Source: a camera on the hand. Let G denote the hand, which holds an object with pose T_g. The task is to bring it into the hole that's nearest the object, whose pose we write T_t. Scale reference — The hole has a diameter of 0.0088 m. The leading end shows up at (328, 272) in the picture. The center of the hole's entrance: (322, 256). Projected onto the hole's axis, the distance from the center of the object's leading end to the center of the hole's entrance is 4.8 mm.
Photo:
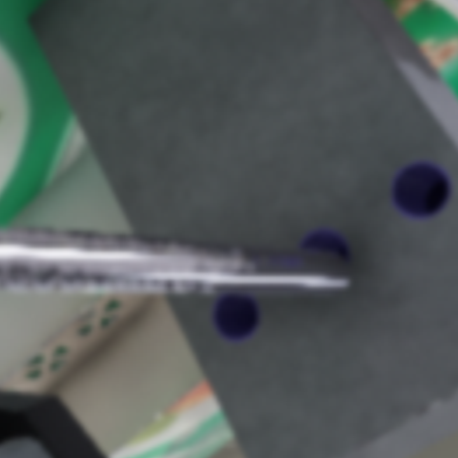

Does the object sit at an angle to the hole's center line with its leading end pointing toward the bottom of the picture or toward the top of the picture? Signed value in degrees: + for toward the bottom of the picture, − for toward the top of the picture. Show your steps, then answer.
Leading end at (328, 272)
50 mm back along its center line: (156, 265)
If it were straight, that would be at (162, 235)
The difference has a component of 29.9 px toward the bottom of the picture
At about 7.42 px/mm, that's 29.9 / 7.42 = 4.0 mm
Its rear end leans asin(4.0 / 50) = 5° that way, so its leading end points toward the top of the picture
=> -5

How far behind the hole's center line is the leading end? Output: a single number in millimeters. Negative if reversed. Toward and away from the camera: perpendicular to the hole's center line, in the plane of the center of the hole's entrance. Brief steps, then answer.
Leading end at (328, 272), hole at (322, 256)
Gap along the axis ≈ 4.8 mm
Pushed straight in, it lands at (340, 275)
Its miss has a component of 22.0 px toward the viewer
Scale that way ≈ 5.48 px/mm
Offset = 22.0 / 5.48 = 4.0 mm
=> -4.0
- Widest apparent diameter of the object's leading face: 44 px
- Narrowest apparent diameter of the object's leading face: 41 px
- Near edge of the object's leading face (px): (349, 278)
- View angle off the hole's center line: 26°
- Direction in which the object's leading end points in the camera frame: [0.71, 0.08, 0.70]
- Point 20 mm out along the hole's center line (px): (267, 242)
